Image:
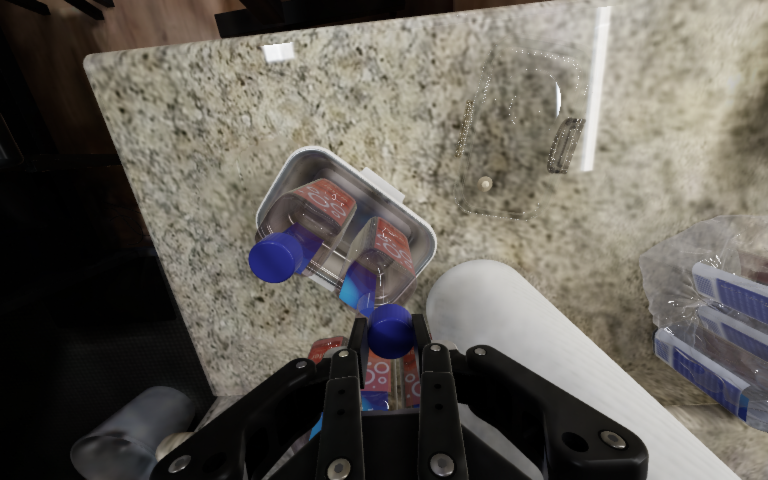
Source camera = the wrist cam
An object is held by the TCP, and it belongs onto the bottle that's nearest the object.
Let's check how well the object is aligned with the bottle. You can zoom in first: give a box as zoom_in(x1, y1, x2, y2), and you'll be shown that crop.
zoom_in(320, 260, 460, 400)
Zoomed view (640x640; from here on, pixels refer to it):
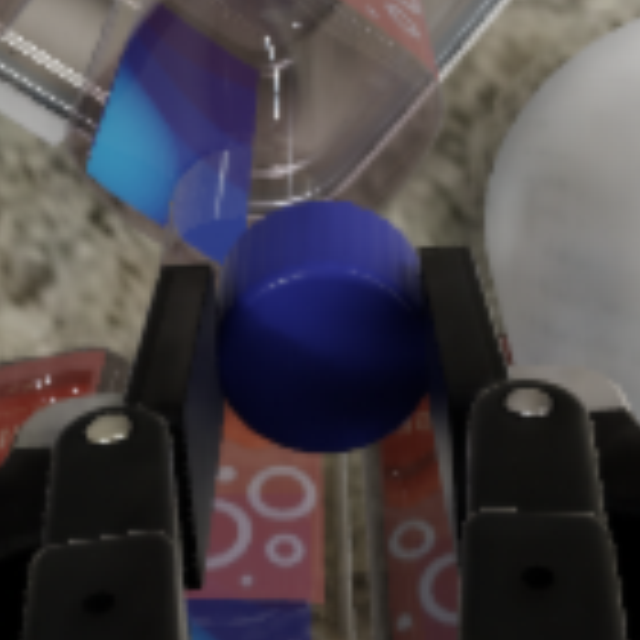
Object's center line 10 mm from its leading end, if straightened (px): (322, 339)
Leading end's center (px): (322, 294)

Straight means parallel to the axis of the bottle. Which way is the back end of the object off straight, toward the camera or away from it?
Toward the camera, by 3°.

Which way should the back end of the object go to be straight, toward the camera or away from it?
Away from the camera, by 3°.
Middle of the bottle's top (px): (239, 289)

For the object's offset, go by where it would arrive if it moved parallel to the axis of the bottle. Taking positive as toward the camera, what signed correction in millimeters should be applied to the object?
-3.9 mm

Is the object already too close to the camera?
Yes
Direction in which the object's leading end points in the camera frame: [0.01, -0.27, 0.96]
